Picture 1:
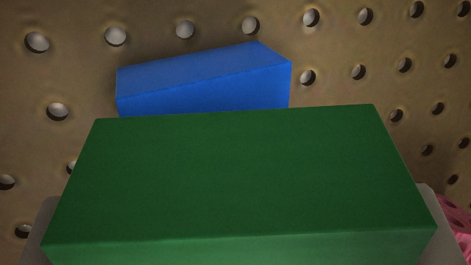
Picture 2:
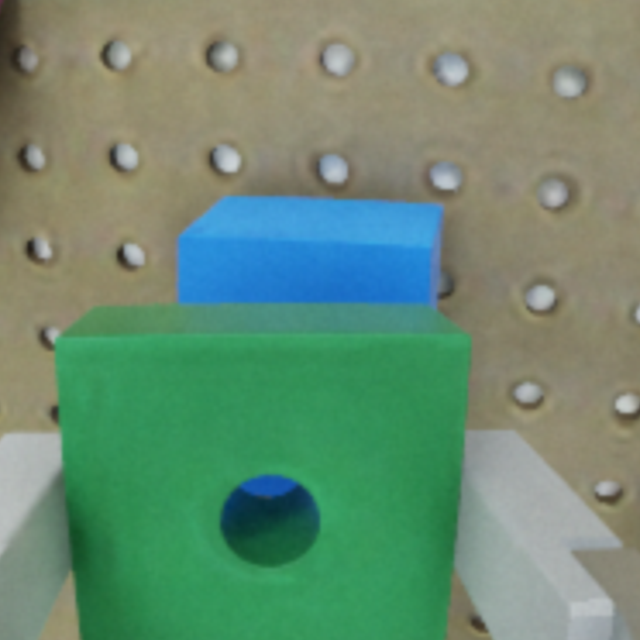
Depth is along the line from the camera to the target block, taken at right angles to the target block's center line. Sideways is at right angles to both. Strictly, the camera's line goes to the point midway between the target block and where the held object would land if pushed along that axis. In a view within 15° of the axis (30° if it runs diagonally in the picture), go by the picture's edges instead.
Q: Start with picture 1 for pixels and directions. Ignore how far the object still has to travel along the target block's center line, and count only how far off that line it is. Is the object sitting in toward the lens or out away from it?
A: in
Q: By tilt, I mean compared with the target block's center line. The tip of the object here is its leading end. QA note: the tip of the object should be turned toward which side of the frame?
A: Left
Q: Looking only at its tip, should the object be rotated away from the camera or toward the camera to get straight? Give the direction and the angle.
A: Away from the camera, 9°
